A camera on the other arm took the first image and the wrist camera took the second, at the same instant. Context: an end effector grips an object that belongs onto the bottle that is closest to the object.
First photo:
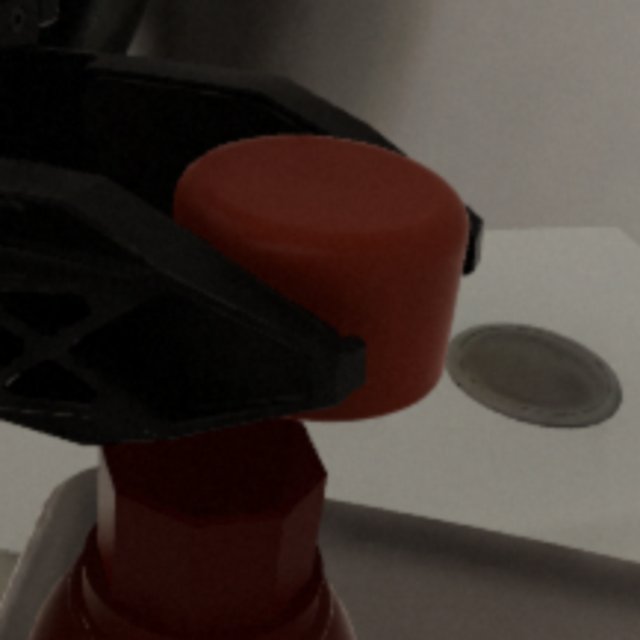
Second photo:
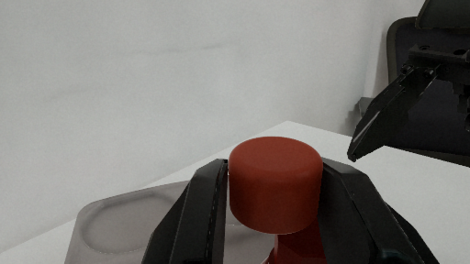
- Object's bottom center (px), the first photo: (306, 346)
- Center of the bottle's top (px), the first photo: (214, 456)
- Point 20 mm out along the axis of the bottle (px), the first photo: (227, 300)
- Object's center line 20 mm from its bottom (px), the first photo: (324, 184)
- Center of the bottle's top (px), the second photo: (310, 231)
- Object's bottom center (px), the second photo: (272, 203)
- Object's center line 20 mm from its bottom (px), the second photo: (275, 153)
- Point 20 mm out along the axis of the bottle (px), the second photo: (316, 182)
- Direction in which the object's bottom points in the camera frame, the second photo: [0.02, 0.92, 0.40]
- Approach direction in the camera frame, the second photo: [0.00, 0.93, 0.38]
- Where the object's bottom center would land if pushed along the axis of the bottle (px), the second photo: (271, 224)
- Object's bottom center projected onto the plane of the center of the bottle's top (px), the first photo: (298, 411)

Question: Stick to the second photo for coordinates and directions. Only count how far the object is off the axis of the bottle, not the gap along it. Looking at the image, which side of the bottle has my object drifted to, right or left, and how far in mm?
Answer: Left, 14 mm

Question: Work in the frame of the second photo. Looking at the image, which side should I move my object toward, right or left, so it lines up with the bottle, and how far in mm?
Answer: Right, 14 mm

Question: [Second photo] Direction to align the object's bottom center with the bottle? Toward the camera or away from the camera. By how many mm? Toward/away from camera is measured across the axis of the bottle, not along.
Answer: Toward, 1 mm

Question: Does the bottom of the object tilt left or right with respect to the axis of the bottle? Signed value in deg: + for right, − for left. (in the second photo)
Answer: 0

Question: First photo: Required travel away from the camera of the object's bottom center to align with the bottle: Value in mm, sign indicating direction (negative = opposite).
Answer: -11
